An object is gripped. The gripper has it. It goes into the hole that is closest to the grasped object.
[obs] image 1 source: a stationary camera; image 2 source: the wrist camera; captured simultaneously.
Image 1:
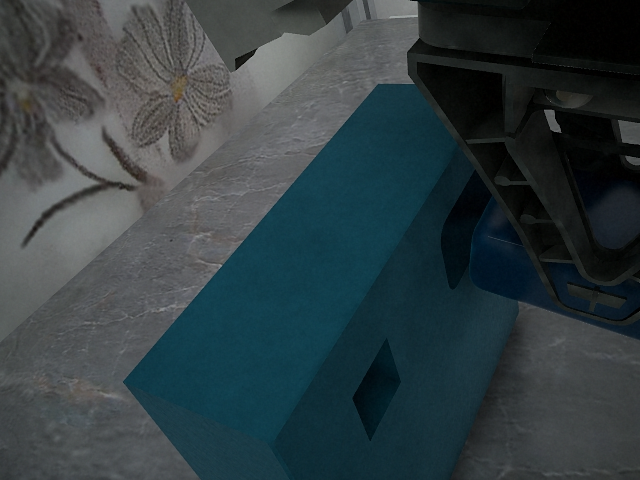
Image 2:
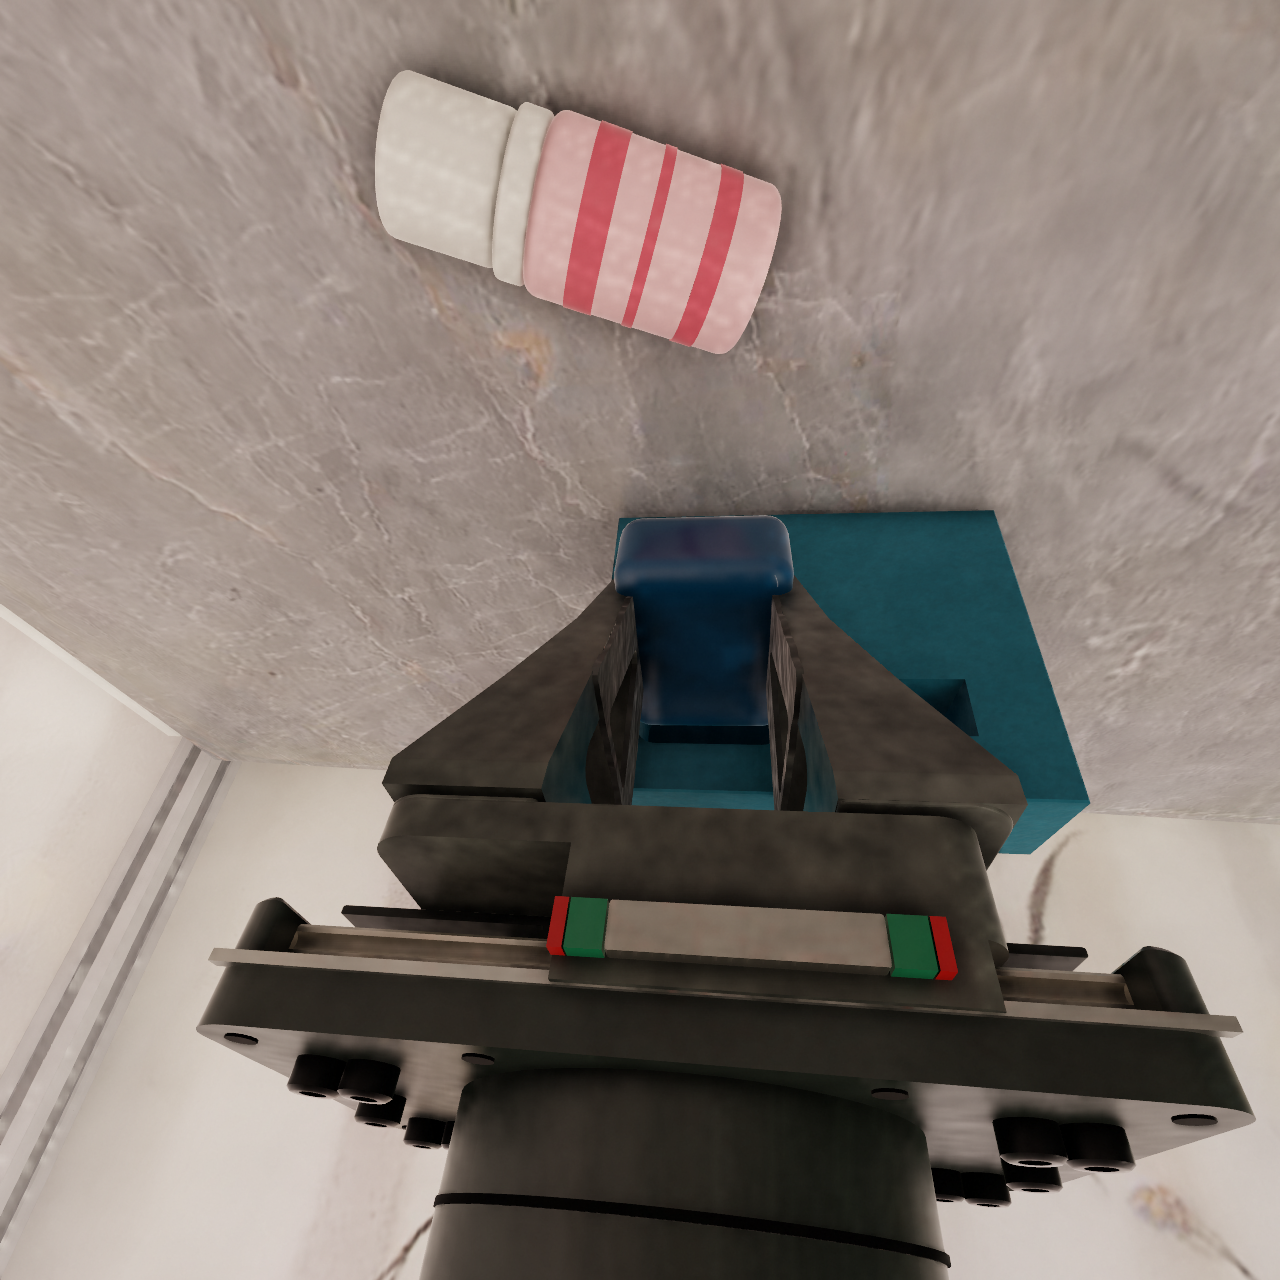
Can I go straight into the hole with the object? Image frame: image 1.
No. Swing the object's back end 8 deg up in the image and 8 deg closer to the camera, pivoting on its leading end. Shift the object 1.5 mm down in the image and 0.8 mm farther from the camera. Then guide it straight in.
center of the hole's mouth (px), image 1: (470, 220)
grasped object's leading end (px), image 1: (488, 217)
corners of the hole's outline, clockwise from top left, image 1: (488, 146), (496, 210), (451, 297), (438, 232)
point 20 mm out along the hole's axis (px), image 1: (546, 230)
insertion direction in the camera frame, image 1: [-0.83, -0.15, 0.54]
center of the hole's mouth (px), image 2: (708, 703)
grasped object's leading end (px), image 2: (706, 699)
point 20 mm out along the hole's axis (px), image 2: (707, 661)
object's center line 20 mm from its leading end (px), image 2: (704, 643)
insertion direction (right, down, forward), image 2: [0.09, 0.58, 0.81]
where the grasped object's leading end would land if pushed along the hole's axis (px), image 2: (706, 709)
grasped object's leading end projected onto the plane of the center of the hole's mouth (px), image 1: (470, 214)
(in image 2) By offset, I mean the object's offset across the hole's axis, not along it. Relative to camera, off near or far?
Near
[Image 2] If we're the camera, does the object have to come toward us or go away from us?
away from us
